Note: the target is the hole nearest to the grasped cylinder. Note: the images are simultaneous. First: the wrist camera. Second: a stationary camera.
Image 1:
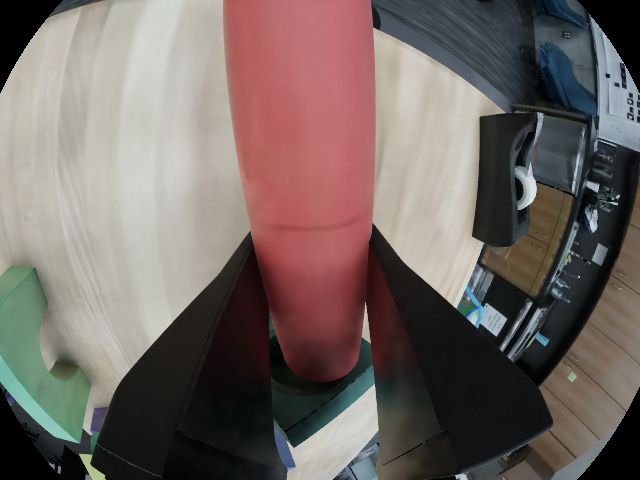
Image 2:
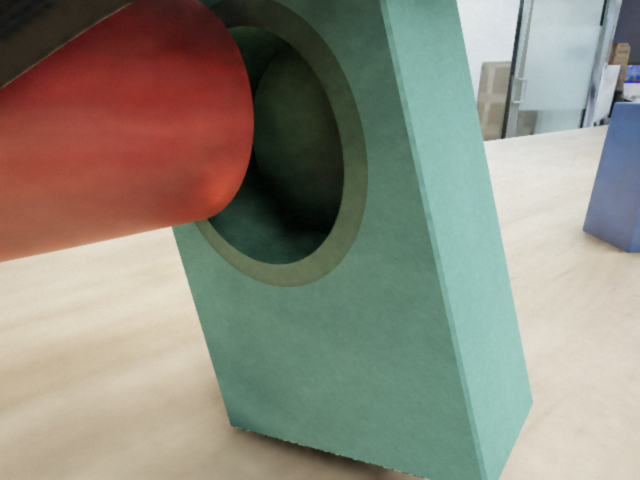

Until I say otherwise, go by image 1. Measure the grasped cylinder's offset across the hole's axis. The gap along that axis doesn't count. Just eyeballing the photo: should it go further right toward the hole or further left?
It should go further left.

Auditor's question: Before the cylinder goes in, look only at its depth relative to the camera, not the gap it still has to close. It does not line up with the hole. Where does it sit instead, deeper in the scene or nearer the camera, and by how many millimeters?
Nearer the camera, 4.5 mm

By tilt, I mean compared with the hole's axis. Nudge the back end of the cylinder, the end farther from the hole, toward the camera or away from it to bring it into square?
Away from it

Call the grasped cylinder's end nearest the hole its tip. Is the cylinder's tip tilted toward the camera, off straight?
No.

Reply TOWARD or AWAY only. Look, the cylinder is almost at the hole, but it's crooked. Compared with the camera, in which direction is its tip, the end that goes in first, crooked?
AWAY
